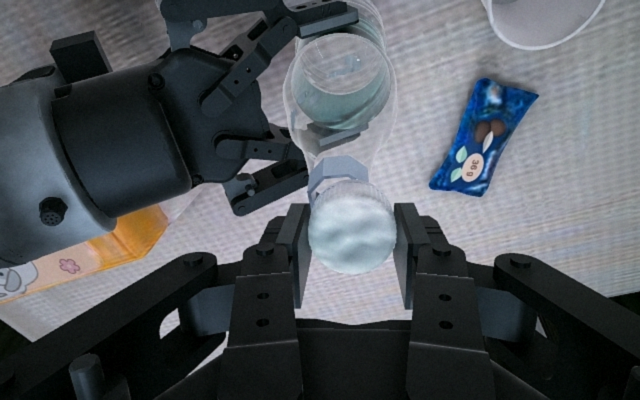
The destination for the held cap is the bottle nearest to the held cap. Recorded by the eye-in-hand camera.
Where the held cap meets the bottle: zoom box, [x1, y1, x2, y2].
[270, 110, 440, 280]
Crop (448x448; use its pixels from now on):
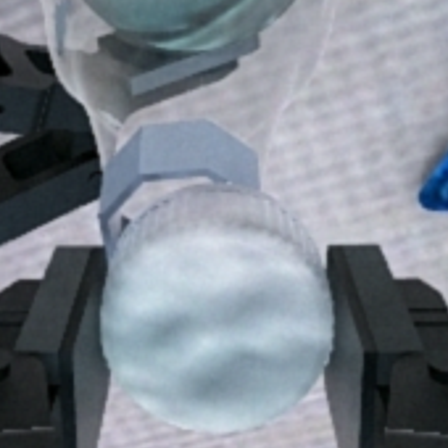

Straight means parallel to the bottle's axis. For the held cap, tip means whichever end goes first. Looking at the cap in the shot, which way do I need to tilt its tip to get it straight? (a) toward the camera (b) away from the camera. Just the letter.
a
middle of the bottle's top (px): (182, 237)
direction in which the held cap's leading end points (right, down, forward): [0.07, -0.36, 0.93]
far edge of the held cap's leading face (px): (215, 379)
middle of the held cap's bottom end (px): (215, 284)

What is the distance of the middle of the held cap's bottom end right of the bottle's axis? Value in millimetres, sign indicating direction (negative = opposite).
4.9

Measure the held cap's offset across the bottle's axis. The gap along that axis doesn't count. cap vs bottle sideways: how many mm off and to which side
4.9 mm, right
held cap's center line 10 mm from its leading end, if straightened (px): (216, 330)
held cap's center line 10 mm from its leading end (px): (216, 312)

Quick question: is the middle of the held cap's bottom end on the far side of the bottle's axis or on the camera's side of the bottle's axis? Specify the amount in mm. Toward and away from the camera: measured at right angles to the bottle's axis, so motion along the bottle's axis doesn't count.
2.4 mm to the far side

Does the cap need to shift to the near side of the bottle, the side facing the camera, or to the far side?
near
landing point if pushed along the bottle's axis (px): (215, 249)
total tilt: 17.3 deg
